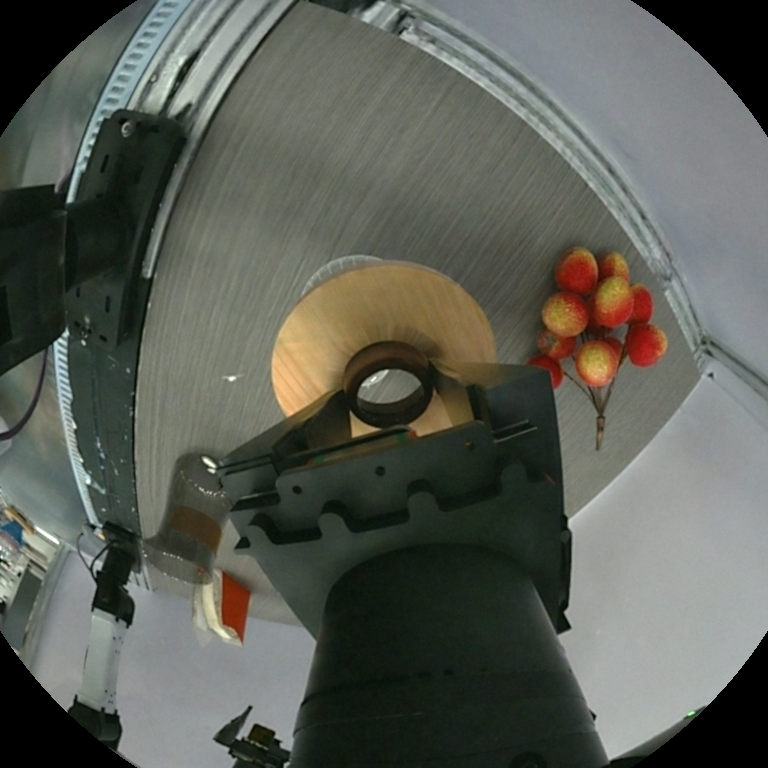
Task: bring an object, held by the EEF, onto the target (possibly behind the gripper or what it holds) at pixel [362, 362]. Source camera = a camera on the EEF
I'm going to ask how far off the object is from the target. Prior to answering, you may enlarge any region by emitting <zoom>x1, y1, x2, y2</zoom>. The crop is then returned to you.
<zoom>240, 240, 520, 520</zoom>
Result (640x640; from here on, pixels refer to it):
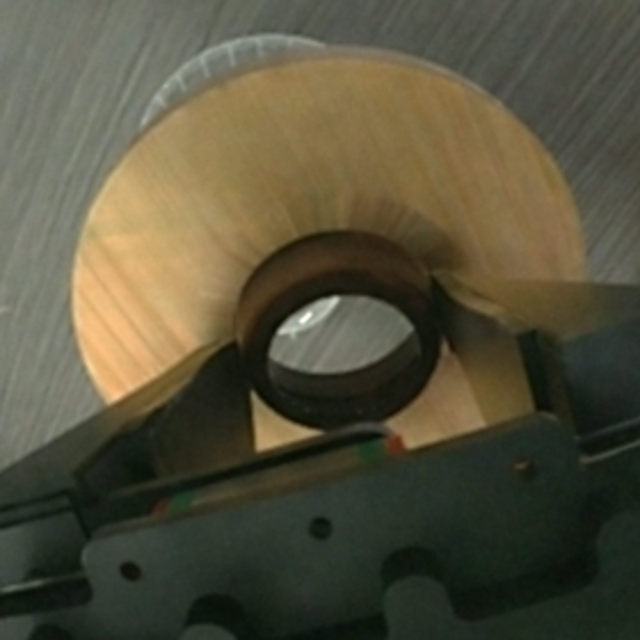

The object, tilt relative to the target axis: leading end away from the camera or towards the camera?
Towards

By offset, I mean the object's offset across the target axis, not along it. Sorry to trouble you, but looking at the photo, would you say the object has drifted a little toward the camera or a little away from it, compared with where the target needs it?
away

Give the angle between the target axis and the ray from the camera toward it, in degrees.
28.4 degrees

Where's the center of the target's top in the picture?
(279, 279)

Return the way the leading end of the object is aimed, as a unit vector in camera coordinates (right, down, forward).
[-0.10, -0.56, 0.82]

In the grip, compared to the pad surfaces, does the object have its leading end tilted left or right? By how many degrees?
Left, 0.2 degrees

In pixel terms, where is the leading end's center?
(331, 294)

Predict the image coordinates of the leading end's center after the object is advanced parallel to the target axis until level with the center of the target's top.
(328, 277)
